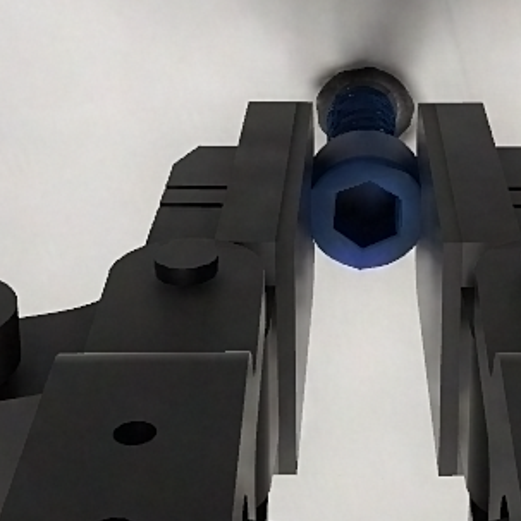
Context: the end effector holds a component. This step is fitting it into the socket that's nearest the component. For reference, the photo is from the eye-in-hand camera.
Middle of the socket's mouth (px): [364, 110]
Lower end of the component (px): [361, 115]
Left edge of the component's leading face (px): [327, 117]
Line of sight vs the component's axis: 21 deg
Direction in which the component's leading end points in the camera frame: [-0.03, -0.29, 0.96]
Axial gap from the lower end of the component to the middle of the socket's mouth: 1 mm
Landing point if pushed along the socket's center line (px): [361, 111]
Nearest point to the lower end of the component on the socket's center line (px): [364, 114]
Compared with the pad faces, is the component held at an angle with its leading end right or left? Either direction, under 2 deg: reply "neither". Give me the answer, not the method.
neither
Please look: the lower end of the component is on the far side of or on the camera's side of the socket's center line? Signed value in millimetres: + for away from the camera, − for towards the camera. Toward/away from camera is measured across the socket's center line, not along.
0
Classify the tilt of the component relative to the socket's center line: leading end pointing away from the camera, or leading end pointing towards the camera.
Away
